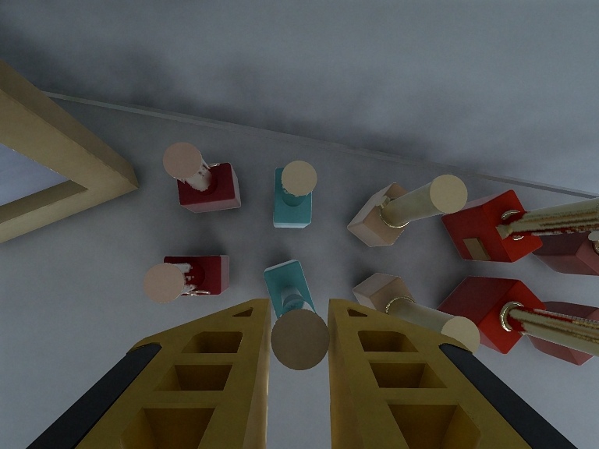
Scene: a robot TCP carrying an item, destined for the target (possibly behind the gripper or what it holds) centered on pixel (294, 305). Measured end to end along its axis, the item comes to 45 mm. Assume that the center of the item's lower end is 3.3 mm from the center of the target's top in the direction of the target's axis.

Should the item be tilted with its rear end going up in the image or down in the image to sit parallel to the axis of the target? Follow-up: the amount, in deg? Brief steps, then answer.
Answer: Leading end at (297, 315)
30 mm back along its center line: (299, 328)
If it were straight, that would be at (305, 335)
The difference has a component of 6.7 px up in the image
At about 3.48 px/mm, that's 6.7 / 3.48 = 1.9 mm
Its rear end leans asin(1.9 / 30) = 4° that way, so its leading end points down in the image
So: down, 4 deg
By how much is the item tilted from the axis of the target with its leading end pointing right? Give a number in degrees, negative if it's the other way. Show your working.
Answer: Leading end at (297, 315)
30 mm back along its center line: (299, 328)
If it were straight, that would be at (305, 335)
The difference has a component of 6.0 px left
At about 3.36 px/mm, that's 6.0 / 3.36 = 1.8 mm
Its rear end leans asin(1.8 / 30) = 3° that way, so its leading end points right
So: 3
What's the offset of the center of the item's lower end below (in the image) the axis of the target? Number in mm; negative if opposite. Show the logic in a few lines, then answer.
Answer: Leading end at (297, 315), target at (294, 305)
Gap along the axis ≈ 3.3 mm
Pushed straight on, it lands at (296, 313)
Its miss has a component of 8.3 px down in the image
Scale that way ≈ 2.53 px/mm
Offset = 8.3 / 2.53 = 3.3 mm
So: 3.3
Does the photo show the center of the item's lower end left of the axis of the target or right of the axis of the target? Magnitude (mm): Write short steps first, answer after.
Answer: Leading end at (297, 315), target at (294, 305)
Gap along the axis ≈ 3.3 mm
Pushed straight on, it lands at (296, 313)
Its miss has a component of 2.5 px right
Scale that way ≈ 2.46 px/mm
Offset = 2.5 / 2.46 = 1.0 mm
So: right, 1.0 mm
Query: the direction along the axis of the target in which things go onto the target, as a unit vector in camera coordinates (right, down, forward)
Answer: [-0.08, 0.10, 0.99]
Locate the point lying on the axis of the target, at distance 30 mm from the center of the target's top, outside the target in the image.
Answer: (300, 321)
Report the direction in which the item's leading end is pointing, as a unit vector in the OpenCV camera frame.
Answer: [-0.02, 0.16, 0.99]
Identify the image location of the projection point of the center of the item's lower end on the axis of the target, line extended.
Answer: (294, 306)
